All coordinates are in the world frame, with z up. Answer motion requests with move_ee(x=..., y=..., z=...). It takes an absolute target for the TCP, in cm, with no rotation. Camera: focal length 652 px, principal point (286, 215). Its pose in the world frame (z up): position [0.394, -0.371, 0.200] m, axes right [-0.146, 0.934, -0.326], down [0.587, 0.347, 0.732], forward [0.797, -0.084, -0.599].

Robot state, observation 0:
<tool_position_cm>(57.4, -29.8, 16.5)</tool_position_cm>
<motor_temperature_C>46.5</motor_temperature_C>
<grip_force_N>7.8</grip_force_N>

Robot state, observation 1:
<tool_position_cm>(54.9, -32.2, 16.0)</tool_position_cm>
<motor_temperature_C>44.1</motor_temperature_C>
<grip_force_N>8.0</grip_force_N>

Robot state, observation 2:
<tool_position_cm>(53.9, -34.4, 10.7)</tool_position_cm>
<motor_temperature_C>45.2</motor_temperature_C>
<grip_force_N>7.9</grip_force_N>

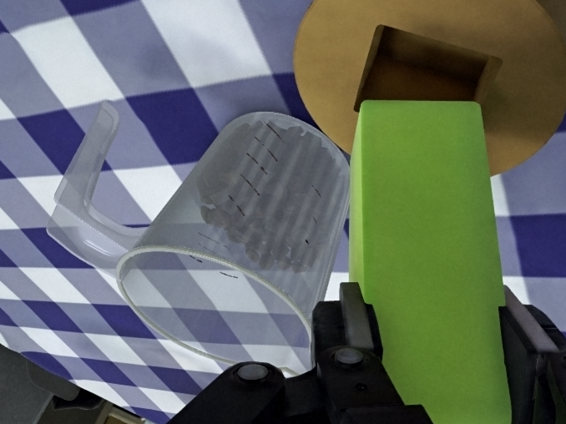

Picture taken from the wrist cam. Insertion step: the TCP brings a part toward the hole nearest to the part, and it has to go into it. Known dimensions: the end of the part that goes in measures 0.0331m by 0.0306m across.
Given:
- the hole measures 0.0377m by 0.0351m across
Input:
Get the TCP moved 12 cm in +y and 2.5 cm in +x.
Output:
move_ee(x=56.4, y=-22.4, z=10.7)

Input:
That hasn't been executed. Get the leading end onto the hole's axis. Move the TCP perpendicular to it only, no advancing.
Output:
move_ee(x=53.9, y=-34.4, z=10.7)

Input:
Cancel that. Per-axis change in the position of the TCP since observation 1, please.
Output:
(-1.0, -2.2, -5.3)
